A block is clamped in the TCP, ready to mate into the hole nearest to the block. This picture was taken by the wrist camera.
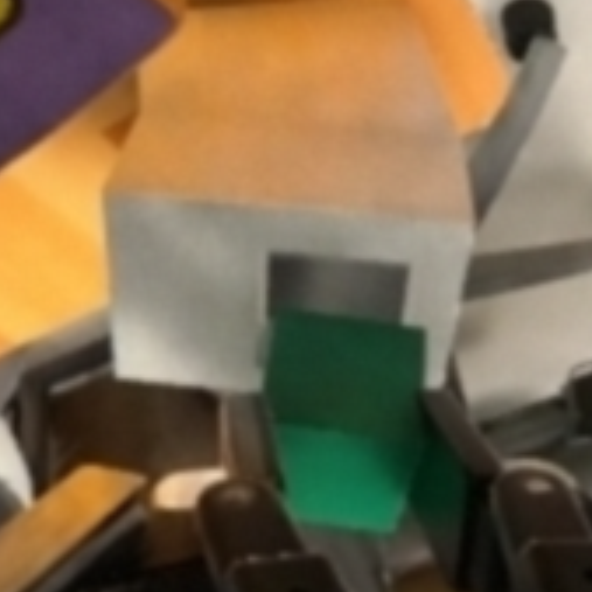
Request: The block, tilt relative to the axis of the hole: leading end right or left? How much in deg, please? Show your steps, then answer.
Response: Leading end at (342, 365)
20 mm back along its center line: (334, 442)
If it were straight, that would be at (336, 434)
The difference has a component of 1.7 px left
At about 5.28 px/mm, that's 1.7 / 5.28 = 0.3 mm
Its tail end leans asin(0.3 / 20) = 1° that way, so its leading end points right
Final answer: right, 1°
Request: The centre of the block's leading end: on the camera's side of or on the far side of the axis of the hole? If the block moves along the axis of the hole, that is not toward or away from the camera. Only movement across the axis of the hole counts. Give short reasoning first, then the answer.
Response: Leading end at (342, 365), hole at (334, 319)
Gap along the axis ≈ 3.8 mm
Pushed straight in, it lands at (343, 353)
Its miss has a component of 33.7 px away from the camera
Scale that way ≈ 3.82 px/mm
Offset = 33.7 / 3.82 = 8.8 mm
Final answer: far side
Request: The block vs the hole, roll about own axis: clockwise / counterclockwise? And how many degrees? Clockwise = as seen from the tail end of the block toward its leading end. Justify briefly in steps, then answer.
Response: Across its leading end, its midline runs from (270, 355) to (413, 376)
Matched to the hole, that would run from (270, 357) to (414, 373)
So it's rolled about 3° clockwise
Final answer: clockwise, 3°
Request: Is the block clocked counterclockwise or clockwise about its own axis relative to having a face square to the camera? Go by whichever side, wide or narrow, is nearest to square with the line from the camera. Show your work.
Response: Across its leading end, its midline runs from (270, 355) to (413, 376)
Square to the camera, that would run from (270, 358) to (414, 372)
So it's rolled about 4° clockwise
Final answer: clockwise
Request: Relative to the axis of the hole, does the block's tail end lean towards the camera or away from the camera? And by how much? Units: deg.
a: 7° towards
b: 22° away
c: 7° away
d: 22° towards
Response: c
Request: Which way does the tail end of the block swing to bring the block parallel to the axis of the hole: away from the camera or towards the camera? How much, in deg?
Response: towards, 7°
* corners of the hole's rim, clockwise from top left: (260, 249), (420, 265), (400, 383), (255, 368)
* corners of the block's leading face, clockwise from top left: (276, 304), (427, 326), (400, 420), (264, 400)
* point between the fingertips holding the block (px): (335, 431)
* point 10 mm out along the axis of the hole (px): (331, 351)
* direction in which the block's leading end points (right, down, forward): [0.19, -0.69, 0.69]
